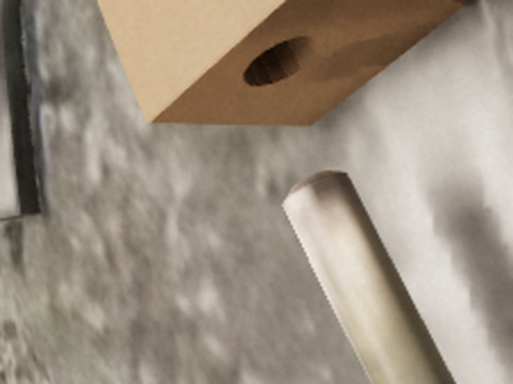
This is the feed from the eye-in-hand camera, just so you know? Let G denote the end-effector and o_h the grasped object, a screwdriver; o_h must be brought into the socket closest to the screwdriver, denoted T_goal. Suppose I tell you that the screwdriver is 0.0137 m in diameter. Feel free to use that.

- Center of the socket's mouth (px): (282, 61)
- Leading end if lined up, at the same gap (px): (332, 156)
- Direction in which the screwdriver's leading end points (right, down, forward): [-0.44, -0.84, 0.32]
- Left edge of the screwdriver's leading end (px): (281, 194)
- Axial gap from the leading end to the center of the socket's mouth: 21.3 mm
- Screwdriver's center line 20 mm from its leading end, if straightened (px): (358, 271)
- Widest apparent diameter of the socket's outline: 87 px
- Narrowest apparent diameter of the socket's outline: 34 px
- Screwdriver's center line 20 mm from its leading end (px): (357, 272)
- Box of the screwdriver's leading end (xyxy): [281, 164, 339, 194]
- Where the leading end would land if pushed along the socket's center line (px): (264, 89)

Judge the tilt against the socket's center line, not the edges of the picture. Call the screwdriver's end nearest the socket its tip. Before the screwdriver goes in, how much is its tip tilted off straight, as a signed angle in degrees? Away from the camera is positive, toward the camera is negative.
-4°

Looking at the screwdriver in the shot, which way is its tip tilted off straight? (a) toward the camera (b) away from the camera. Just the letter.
a

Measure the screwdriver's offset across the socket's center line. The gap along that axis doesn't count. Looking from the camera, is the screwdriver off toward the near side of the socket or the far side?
Far side

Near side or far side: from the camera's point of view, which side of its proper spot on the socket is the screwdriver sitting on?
Far side
